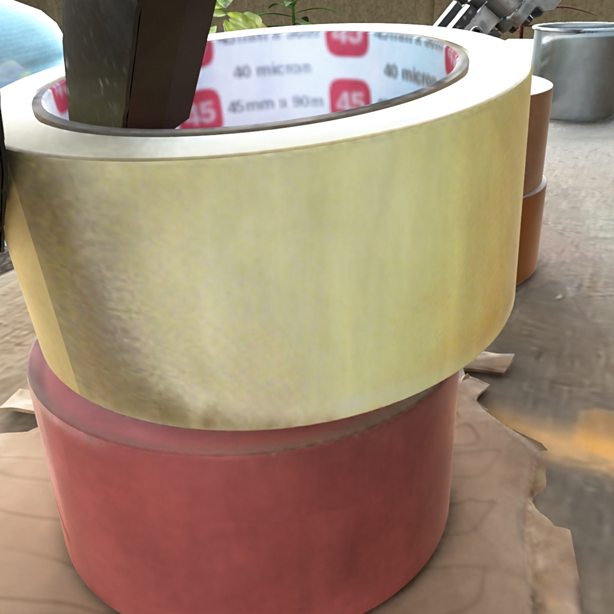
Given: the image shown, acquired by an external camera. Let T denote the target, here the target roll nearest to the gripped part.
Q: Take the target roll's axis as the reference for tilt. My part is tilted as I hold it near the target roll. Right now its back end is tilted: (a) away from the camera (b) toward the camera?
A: b

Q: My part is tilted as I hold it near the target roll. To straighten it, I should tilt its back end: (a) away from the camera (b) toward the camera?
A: a

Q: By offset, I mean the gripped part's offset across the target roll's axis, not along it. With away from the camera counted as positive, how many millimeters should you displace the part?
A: 10.7 mm

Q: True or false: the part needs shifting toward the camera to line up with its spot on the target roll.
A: False

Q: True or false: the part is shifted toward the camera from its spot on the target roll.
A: True

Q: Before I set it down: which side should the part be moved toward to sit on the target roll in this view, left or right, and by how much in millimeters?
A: Left, 7.4 millimeters

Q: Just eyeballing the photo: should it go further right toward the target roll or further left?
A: It should go further left.

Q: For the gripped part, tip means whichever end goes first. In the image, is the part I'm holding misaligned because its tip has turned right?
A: Yes

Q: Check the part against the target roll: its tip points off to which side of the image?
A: Right
